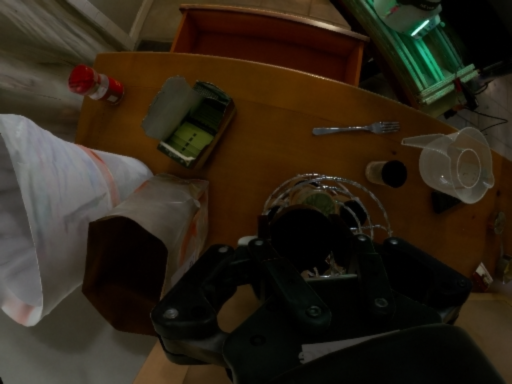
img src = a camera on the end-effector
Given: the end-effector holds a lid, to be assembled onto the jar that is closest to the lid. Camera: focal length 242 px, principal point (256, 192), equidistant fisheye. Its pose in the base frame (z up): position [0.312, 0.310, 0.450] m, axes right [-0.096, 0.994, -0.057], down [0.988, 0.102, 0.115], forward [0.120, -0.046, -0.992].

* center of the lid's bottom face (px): (299, 235)
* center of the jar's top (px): (316, 211)
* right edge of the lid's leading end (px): (330, 234)
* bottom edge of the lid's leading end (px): (297, 263)
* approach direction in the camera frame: [0.06, -0.11, 0.99]
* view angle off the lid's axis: 23.6°
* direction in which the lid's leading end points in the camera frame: [0.00, -0.19, 0.98]
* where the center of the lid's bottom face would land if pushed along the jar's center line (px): (291, 215)

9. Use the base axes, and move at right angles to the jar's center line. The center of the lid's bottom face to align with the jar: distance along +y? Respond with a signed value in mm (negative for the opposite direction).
25

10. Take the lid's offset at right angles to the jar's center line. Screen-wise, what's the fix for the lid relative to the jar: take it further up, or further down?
Take it further up on the screen.

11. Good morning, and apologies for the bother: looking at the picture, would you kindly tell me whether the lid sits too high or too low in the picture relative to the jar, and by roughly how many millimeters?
Too low, by 3 mm

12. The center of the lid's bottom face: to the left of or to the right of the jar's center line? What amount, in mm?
25 mm left

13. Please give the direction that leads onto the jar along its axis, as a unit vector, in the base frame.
[0.00, 0.00, -1.00]

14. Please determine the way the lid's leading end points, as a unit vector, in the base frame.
[-0.07, -0.06, -1.00]

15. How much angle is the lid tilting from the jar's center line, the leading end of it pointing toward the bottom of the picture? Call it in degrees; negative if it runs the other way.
-4.4

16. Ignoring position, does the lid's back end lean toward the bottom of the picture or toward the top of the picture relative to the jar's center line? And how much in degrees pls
4.4° down

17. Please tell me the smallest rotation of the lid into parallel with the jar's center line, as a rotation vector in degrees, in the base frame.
[4, -4, 0]
